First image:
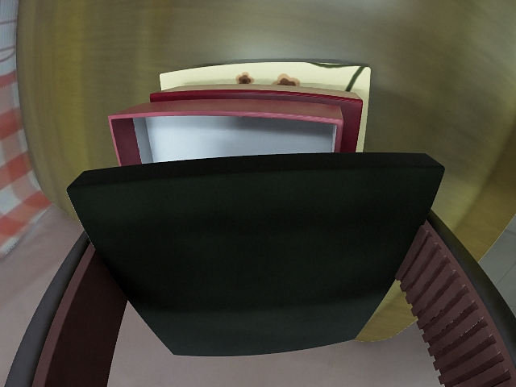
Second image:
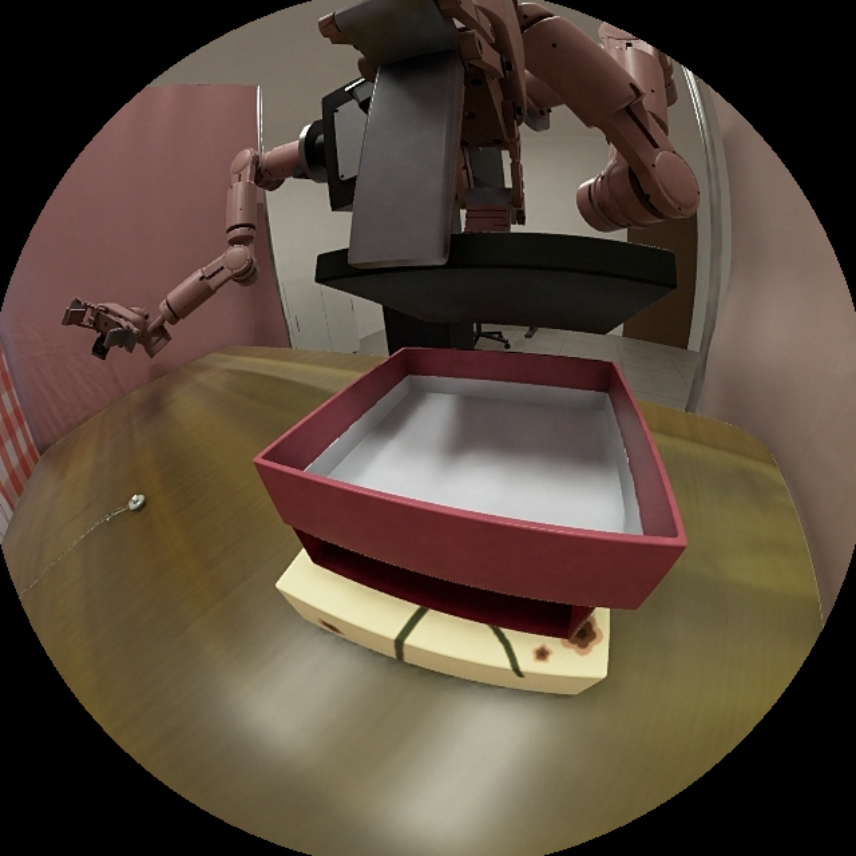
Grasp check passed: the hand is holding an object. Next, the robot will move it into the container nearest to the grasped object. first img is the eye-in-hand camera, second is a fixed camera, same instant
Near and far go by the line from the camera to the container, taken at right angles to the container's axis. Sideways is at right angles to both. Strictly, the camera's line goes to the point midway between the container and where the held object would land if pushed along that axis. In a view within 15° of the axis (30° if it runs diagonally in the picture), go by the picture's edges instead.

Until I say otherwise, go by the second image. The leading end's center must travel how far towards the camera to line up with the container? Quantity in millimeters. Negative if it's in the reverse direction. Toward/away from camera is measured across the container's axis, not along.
24.9

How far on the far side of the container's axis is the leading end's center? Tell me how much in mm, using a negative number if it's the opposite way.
24.9

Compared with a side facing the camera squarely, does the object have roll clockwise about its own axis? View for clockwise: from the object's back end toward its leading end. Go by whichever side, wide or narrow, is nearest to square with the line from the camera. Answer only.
Yes

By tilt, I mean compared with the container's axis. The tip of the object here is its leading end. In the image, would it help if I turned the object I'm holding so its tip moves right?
Yes

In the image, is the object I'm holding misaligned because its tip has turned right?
No

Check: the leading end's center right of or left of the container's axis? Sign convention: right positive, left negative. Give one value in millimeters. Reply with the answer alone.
5.9

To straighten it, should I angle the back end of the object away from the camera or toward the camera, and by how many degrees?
Toward the camera, 20 degrees
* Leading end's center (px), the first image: [264, 285]
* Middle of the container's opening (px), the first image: [210, 226]
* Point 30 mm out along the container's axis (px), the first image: [168, 288]
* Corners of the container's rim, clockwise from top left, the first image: [110, 118], [338, 123], [303, 309], [157, 270]
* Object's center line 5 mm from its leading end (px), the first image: [265, 299]
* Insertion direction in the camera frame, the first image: [0.28, -0.50, 0.82]
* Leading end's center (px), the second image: [501, 307]
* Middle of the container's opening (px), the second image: [482, 396]
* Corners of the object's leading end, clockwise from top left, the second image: [312, 282], [679, 289], [605, 335], [426, 322]
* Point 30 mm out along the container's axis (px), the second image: [478, 277]
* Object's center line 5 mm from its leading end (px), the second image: [502, 292]
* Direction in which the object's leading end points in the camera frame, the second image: [-0.06, 0.98, 0.21]
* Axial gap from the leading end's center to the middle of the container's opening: 19.0 mm
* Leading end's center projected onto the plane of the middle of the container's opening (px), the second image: [502, 364]
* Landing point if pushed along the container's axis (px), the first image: [278, 242]
